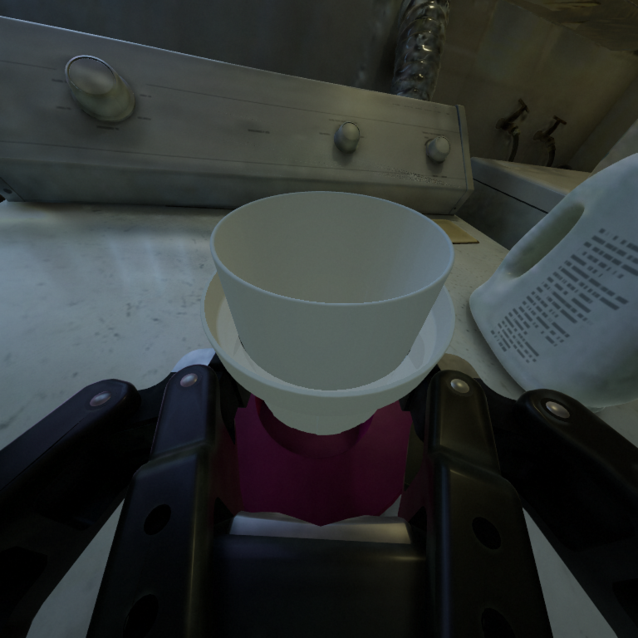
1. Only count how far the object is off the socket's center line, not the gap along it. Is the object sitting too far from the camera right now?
No
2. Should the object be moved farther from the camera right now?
Yes
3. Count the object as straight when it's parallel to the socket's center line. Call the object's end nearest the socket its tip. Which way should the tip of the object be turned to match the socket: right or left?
Left
